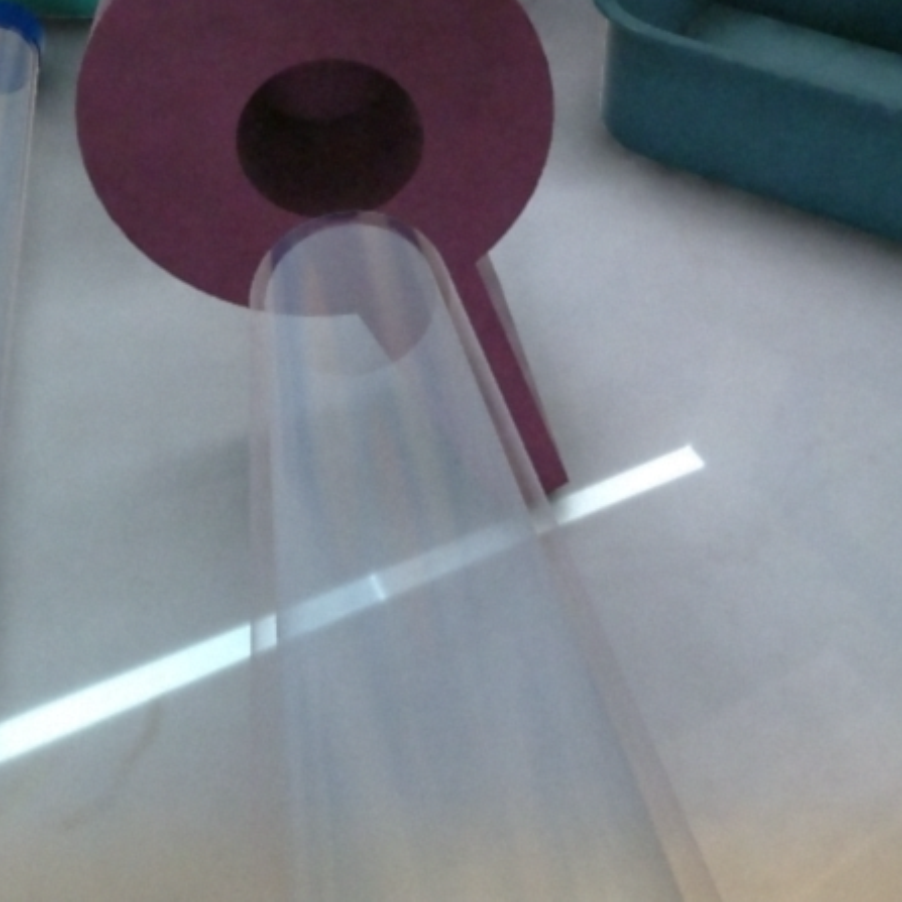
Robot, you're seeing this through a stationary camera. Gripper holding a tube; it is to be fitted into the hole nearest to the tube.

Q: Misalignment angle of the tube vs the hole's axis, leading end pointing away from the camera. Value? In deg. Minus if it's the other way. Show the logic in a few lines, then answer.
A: Leading end at (352, 301)
30 mm back along its center line: (422, 628)
If it were straight, that would be at (417, 728)
The difference has a component of 78.0 px towards the camera
At about 11.67 px/mm, that's 78.0 / 11.67 = 6.7 mm
Its rear end leans asin(6.7 / 30) = 13° that way, so its leading end points away from the camera
Answer: 13
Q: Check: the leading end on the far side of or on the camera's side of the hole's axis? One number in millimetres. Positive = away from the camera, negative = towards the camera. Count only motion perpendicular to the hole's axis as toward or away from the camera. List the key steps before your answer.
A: Leading end at (352, 301), hole at (332, 143)
Gap along the axis ≈ 22.6 mm
Pushed straight in, it lands at (328, 137)
Its miss has a component of 6.5 px towards the camera
Scale that way ≈ 9.84 px/mm
Offset = 6.5 / 9.84 = 0.7 mm
Answer: -0.7
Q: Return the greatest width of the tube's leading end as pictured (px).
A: 201 px
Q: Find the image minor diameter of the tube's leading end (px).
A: 174 px
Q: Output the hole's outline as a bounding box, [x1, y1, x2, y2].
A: [235, 59, 423, 219]
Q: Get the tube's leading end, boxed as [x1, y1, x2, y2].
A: [249, 209, 449, 385]
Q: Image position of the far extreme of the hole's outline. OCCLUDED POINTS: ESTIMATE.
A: (343, 218)
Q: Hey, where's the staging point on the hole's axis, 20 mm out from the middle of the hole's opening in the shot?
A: (354, 284)
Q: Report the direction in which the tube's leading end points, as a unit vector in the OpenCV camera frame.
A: [-0.28, -0.41, 0.87]
